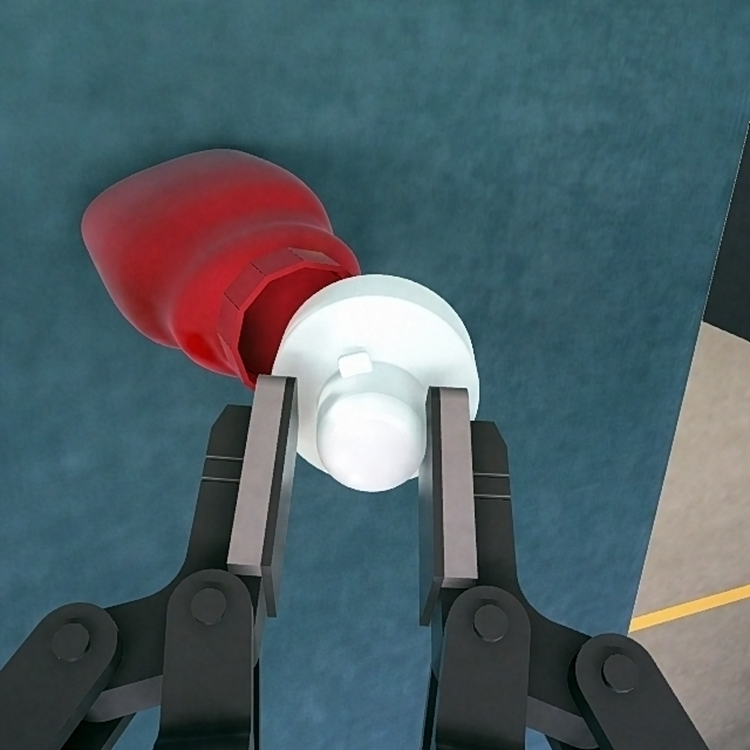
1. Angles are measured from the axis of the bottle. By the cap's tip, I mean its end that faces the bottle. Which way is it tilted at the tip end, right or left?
right

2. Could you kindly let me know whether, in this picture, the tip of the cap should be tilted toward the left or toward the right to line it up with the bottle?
The tip should be tilted toward the left.

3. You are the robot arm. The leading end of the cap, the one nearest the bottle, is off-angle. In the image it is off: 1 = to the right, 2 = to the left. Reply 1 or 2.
1

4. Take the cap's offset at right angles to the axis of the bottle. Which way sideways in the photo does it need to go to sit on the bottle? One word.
left

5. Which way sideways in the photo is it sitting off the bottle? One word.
right

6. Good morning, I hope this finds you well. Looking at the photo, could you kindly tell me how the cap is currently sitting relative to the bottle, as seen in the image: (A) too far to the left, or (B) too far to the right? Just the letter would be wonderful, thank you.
B
